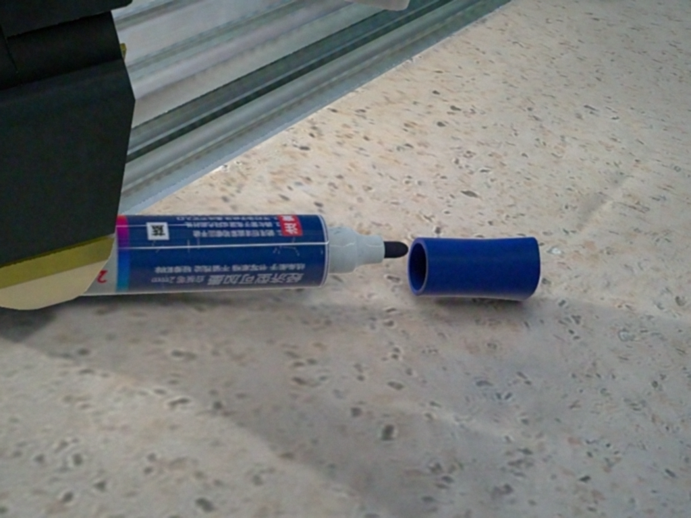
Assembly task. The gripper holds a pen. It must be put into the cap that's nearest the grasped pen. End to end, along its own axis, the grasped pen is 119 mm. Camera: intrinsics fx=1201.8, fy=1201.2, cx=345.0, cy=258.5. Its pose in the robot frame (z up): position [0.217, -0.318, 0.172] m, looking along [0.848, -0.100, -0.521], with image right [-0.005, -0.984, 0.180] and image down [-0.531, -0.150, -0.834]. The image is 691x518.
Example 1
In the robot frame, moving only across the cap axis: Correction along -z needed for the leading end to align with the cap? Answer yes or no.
yes
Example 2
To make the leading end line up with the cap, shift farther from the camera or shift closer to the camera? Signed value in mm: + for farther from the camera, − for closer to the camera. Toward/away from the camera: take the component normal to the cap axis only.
2.5
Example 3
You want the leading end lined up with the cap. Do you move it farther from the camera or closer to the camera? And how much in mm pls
farther, 2.5 mm
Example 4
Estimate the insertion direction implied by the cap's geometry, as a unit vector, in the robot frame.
[0.24, -0.97, -0.01]
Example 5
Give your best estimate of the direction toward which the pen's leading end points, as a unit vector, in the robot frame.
[0.25, -0.97, 0.04]
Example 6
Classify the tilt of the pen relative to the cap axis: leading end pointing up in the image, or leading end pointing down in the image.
up
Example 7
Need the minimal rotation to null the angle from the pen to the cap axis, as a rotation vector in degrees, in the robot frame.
[2, 1, -1]
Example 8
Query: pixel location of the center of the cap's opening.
(417, 266)
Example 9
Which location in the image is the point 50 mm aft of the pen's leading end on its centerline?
(217, 252)
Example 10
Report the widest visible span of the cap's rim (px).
48 px
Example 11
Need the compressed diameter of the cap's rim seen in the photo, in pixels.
17 px
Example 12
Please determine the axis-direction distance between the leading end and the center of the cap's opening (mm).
3.6 mm
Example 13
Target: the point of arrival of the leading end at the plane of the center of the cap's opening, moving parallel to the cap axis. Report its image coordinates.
(421, 249)
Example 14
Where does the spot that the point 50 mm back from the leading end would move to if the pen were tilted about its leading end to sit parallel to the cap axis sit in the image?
(218, 244)
